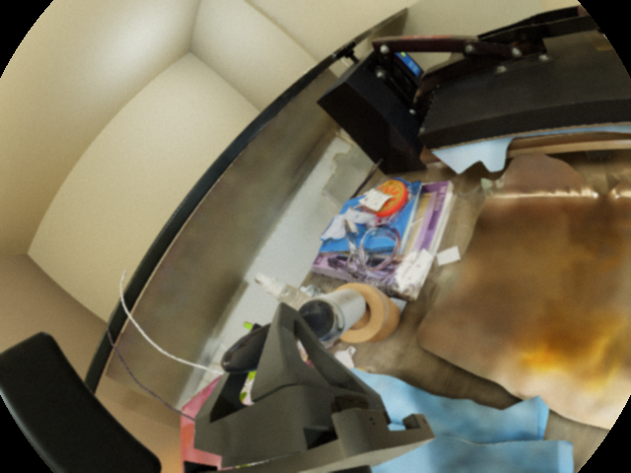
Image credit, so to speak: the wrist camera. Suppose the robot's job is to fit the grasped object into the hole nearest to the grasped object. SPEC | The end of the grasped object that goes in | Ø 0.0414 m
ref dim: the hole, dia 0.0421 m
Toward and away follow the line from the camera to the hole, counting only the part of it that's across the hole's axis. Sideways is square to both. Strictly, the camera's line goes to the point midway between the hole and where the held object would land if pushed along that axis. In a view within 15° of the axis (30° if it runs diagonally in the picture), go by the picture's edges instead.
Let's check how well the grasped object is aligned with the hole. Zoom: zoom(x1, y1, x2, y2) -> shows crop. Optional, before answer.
zoom(270, 220, 400, 350)
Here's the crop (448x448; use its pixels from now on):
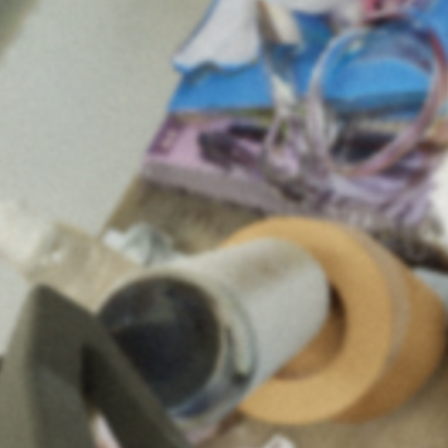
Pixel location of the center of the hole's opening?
[287, 322]
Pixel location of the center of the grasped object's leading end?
[270, 297]
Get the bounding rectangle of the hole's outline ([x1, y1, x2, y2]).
[230, 262, 346, 380]
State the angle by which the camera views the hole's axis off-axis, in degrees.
17°
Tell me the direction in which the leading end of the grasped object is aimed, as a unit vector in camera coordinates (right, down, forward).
[0.36, 0.14, 0.92]
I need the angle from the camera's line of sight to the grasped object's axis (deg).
15°
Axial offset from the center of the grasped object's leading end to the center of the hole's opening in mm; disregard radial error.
Unclear from this far: roughly 0 to 13 mm. A closer look would settle it.
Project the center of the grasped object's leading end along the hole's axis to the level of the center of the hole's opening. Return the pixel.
[276, 295]
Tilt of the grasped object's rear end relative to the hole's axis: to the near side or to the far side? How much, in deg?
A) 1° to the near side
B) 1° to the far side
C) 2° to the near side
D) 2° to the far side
C
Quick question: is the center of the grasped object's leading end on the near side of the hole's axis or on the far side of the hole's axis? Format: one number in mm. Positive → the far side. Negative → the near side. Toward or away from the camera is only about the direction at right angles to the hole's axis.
1
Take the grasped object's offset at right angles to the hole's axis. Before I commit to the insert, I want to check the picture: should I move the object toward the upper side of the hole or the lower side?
Move it toward the lower side in the picture.
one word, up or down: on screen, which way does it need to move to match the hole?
down
